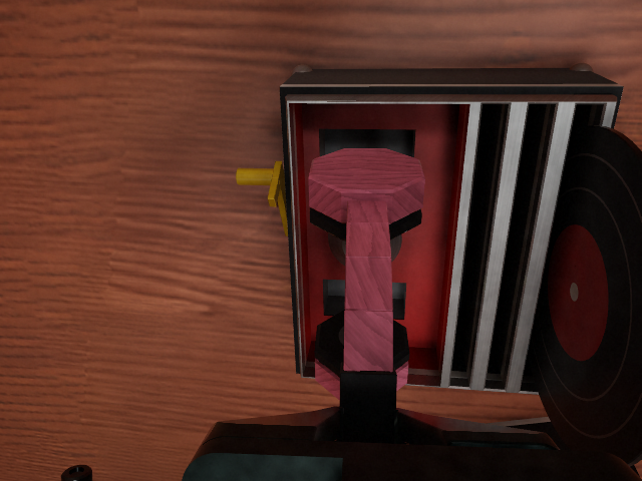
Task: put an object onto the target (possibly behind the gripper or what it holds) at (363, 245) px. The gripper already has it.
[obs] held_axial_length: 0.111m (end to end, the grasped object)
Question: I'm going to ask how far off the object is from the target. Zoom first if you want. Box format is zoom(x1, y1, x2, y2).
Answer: zoom(170, 111, 540, 481)
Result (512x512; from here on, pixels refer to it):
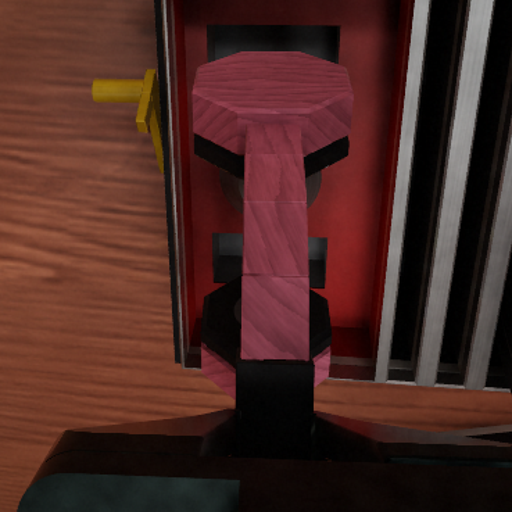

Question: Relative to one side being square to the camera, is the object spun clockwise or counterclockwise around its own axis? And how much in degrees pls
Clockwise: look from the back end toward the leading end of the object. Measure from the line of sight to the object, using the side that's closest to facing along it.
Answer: clockwise, 2°

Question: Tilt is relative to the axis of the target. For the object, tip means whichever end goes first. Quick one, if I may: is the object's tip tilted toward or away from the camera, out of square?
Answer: Toward

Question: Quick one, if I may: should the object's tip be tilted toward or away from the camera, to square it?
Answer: Away

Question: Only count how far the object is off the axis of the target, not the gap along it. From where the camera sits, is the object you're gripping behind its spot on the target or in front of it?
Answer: In front

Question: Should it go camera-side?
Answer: No.

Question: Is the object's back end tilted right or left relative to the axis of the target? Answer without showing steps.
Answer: right

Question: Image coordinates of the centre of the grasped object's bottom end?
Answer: (267, 198)

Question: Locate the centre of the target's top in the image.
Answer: (268, 186)

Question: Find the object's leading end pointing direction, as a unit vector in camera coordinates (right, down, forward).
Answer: [0.06, -0.51, 0.86]

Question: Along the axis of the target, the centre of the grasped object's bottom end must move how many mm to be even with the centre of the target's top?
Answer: 12 mm

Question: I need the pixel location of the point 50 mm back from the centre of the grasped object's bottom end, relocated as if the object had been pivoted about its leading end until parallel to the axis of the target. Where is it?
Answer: (256, 280)

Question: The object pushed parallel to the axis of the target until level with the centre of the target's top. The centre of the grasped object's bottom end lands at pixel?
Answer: (269, 182)

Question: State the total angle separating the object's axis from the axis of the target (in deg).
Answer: 5°
